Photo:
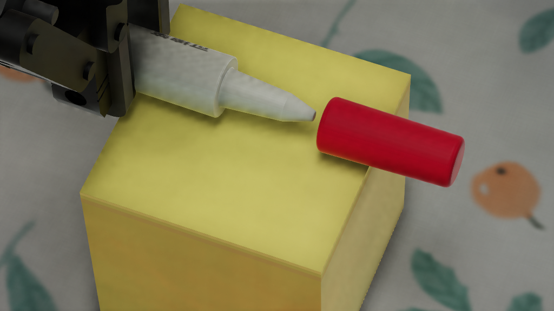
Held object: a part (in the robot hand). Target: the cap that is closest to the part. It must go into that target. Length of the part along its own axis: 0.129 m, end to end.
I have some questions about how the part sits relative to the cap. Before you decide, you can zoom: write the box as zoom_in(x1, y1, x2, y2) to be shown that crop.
zoom_in(200, 20, 370, 190)
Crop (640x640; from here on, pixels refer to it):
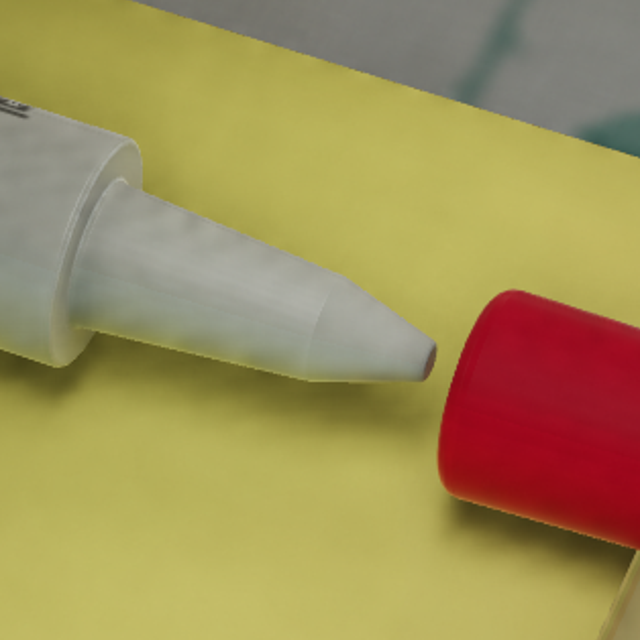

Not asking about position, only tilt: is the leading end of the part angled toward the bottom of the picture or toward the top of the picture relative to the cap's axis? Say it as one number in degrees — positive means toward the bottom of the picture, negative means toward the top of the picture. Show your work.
Leading end at (431, 362)
30 mm back along its center line: (46, 237)
If it were straight, that would be at (44, 245)
The difference has a component of 8.9 px toward the top of the picture
At about 13.77 px/mm, that's 8.9 / 13.77 = 0.6 mm
Its back end leans asin(0.6 / 30) = 1° that way, so its leading end points toward the bottom of the picture
Answer: +1

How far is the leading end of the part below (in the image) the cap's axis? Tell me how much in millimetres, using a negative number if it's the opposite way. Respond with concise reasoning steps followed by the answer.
Leading end at (431, 362), cap at (470, 388)
Gap along the axis ≈ 3.0 mm
Pushed straight in, it lands at (470, 374)
Its miss has a component of 13.1 px toward the top of the picture
Scale that way ≈ 13.92 px/mm
Offset = 13.1 / 13.92 = 0.9 mm
Answer: -0.9

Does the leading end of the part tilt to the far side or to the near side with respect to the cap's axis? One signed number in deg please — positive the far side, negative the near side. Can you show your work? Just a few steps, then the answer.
Leading end at (431, 362)
30 mm back along its center line: (46, 237)
If it were straight, that would be at (44, 245)
The difference has a component of 0.1 px to the near side
At about 3.64 px/mm, that's 0.1 / 3.64 = 0.0 mm
Its back end leans asin(0.0 / 30) = 0° that way
Answer: 0

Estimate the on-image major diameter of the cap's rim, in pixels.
183 px

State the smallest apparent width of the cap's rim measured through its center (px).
39 px

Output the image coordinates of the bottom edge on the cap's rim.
(443, 476)

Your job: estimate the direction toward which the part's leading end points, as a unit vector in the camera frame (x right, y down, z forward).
[0.92, 0.31, -0.23]
